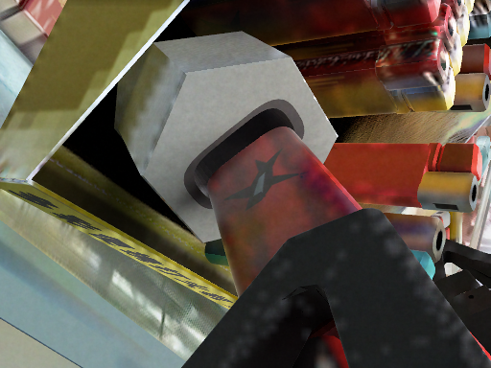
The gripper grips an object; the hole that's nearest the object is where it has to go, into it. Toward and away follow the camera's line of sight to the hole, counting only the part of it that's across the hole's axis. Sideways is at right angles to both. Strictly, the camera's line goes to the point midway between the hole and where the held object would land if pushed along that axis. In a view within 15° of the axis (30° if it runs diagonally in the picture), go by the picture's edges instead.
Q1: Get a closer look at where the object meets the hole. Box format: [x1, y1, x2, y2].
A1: [130, 20, 400, 290]
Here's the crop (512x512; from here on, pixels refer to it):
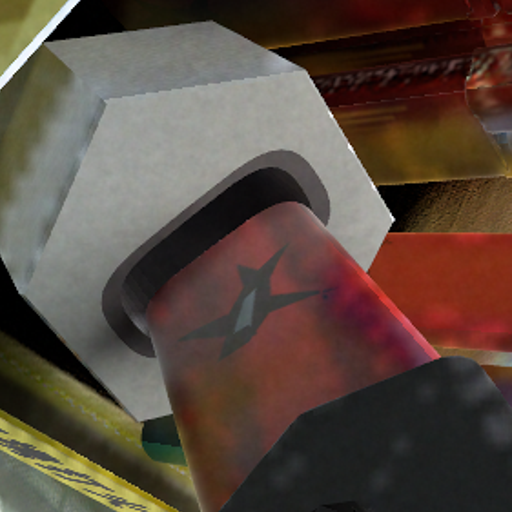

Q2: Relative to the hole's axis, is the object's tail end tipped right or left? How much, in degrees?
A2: Left, 6°

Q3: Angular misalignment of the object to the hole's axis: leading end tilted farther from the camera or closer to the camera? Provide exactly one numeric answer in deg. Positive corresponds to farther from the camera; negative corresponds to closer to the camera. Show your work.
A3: Leading end at (233, 274)
30 mm back along its center line: (293, 383)
If it were straight, that would be at (348, 395)
The difference has a component of 42.8 px closer to the camera
At about 8.34 px/mm, that's 42.8 / 8.34 = 5.1 mm
Its tail end leans asin(5.1 / 30) = 10° that way, so its leading end points farther from the camera
=> 10

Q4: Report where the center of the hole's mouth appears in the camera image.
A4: (218, 256)

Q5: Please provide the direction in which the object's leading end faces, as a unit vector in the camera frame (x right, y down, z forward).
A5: [-0.17, -0.37, 0.91]

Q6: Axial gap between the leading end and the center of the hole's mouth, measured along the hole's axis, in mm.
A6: 5.7 mm

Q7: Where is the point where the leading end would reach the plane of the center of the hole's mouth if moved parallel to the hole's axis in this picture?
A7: (217, 256)

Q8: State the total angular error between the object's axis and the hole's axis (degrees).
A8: 11°
